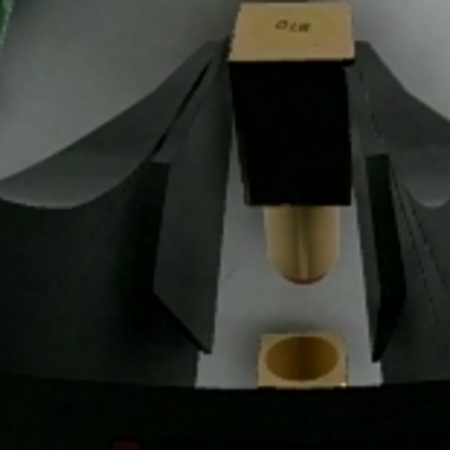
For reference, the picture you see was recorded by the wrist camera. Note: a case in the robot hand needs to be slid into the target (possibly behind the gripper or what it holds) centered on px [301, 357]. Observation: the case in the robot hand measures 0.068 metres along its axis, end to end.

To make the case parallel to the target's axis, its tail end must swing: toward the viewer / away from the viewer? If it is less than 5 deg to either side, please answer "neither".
away
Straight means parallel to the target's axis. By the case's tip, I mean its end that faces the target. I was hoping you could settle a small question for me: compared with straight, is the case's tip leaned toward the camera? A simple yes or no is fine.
No
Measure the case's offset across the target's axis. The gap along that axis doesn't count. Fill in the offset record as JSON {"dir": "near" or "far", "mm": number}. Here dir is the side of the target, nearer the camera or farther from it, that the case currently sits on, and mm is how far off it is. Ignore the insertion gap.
{"dir": "far", "mm": 2.9}
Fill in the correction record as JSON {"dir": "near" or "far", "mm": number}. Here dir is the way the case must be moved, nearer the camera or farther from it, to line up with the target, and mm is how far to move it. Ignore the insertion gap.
{"dir": "near", "mm": 2.9}
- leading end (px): (304, 267)
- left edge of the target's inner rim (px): (264, 359)
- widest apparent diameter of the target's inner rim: 74 px
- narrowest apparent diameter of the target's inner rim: 46 px
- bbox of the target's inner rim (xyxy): [265, 335, 338, 381]
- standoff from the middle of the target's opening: 27.3 mm
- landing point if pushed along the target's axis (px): (309, 350)
